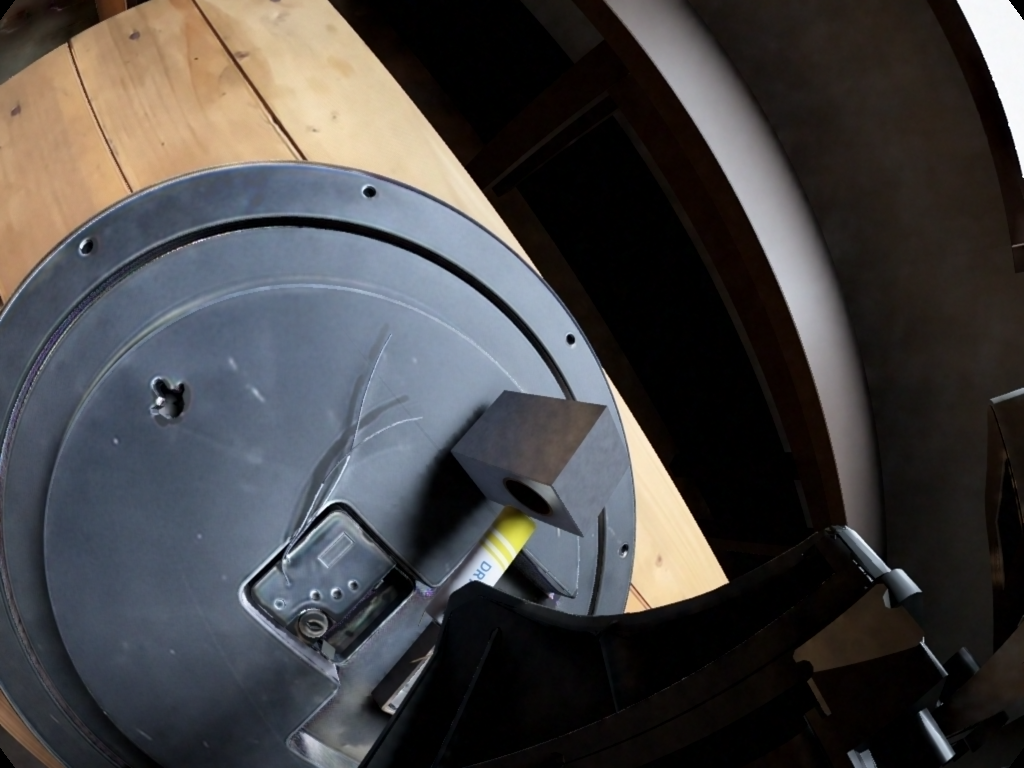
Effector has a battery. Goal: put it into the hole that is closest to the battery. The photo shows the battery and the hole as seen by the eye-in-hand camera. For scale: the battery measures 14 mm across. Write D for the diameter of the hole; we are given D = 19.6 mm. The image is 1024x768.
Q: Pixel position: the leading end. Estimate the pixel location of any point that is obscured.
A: [521, 515]

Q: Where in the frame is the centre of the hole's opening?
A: [527, 497]

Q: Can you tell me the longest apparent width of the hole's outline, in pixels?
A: 53

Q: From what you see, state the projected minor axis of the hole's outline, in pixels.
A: 17

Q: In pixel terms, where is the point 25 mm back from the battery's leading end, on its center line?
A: [481, 569]

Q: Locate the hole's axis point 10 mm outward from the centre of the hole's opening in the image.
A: [511, 518]

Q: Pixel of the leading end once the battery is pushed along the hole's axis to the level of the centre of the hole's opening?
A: [530, 503]

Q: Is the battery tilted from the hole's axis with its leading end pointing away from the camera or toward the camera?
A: toward

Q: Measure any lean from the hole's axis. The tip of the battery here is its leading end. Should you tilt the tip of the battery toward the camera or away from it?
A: away

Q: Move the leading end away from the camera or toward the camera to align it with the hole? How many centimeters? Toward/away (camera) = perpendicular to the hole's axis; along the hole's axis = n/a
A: 0.3 cm toward

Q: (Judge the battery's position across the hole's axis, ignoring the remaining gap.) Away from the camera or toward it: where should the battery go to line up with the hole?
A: Toward it

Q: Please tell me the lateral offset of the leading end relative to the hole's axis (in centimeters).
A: 0.4
